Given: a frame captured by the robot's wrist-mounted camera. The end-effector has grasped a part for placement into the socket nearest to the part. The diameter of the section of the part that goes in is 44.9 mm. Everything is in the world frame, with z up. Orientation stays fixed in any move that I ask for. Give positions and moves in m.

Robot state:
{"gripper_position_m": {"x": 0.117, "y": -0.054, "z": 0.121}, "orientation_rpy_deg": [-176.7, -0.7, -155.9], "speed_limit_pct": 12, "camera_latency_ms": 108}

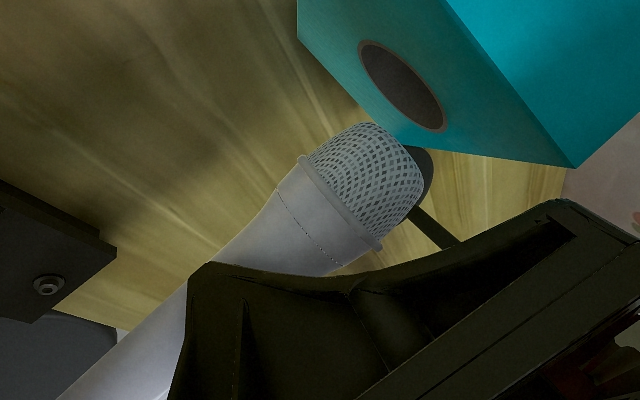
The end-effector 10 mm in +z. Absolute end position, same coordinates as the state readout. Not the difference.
{"x": 0.117, "y": -0.054, "z": 0.131}
